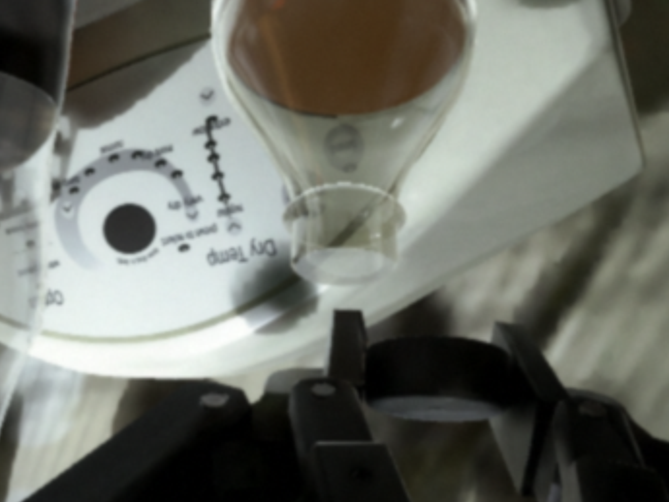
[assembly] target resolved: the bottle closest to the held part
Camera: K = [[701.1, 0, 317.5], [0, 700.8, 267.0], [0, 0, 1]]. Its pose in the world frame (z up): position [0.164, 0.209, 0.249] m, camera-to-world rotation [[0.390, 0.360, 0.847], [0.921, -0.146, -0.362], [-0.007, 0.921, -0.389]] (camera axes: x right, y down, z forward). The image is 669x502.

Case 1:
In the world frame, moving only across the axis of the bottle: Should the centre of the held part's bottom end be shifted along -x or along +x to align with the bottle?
-x
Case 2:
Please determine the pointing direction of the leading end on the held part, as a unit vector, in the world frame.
[0.00, 0.07, -1.00]
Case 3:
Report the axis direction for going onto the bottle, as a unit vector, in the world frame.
[0.00, 0.00, -1.00]
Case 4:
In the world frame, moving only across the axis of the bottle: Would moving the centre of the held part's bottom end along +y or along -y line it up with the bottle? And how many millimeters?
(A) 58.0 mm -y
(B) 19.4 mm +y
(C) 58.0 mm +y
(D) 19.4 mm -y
D
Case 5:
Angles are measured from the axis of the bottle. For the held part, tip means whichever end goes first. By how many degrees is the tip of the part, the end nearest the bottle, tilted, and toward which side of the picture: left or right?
4.0° to the right
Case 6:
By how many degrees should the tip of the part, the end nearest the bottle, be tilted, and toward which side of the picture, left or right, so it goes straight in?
4.0° to the left
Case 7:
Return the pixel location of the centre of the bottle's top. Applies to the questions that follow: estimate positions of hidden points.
(344, 268)
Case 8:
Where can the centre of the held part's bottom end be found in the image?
(436, 354)
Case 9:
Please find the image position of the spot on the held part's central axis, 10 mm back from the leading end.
(435, 401)
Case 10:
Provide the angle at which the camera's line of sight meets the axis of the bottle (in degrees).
67.2
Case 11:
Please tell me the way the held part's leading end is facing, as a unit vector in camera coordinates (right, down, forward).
[0.08, -0.93, 0.36]
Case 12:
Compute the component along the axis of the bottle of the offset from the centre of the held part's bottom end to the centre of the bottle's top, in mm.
21.6
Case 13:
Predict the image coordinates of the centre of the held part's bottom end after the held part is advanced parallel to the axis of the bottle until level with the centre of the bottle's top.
(430, 261)
